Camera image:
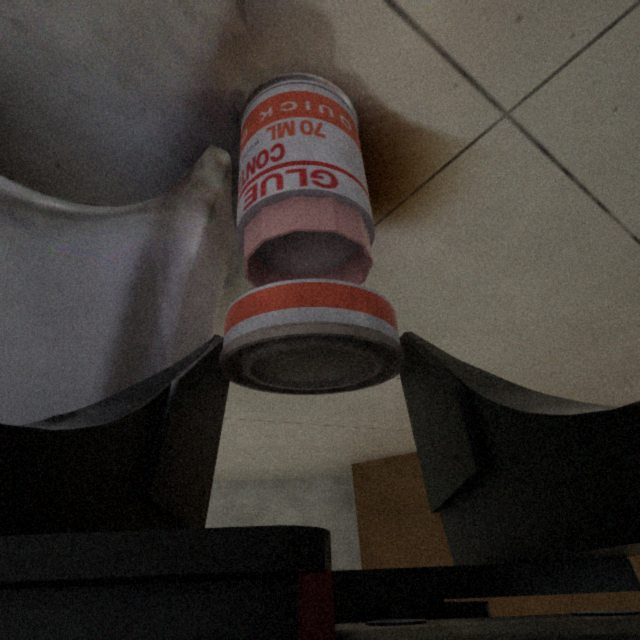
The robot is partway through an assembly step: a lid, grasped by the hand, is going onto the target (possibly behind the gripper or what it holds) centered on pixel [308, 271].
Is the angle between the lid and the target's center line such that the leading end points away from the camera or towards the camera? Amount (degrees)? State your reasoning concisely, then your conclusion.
Leading end at (311, 323)
20 mm back along its center line: (313, 370)
If it were straight, that would be at (314, 370)
The difference has a component of 0.1 px away from the camera
At about 0.85 px/mm, that's 0.1 / 0.85 = 0.1 mm
Its back end leans asin(0.1 / 20) = 0° that way
So: 0°

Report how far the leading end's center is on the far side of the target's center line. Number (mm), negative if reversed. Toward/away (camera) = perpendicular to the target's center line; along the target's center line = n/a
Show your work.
Leading end at (311, 323), target at (308, 271)
Gap along the axis ≈ 33.5 mm
Pushed straight on, it lands at (307, 256)
Its miss has a component of 14.5 px towards the camera
Scale that way ≈ 1.26 px/mm
Offset = 14.5 / 1.26 = 11.5 mm
So: -11.5

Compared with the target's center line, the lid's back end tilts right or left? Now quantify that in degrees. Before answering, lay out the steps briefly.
Leading end at (311, 323)
20 mm back along its center line: (313, 370)
If it were straight, that would be at (314, 370)
The difference has a component of 1.7 px left
At about 2.61 px/mm, that's 1.7 / 2.61 = 0.7 mm
Its back end leans asin(0.7 / 20) = 2° that way, so its leading end points right
So: 2° left
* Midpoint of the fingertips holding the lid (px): (312, 332)
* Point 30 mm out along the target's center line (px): (312, 328)
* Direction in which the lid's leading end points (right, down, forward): [-0.04, -0.90, 0.44]
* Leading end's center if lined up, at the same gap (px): (312, 335)
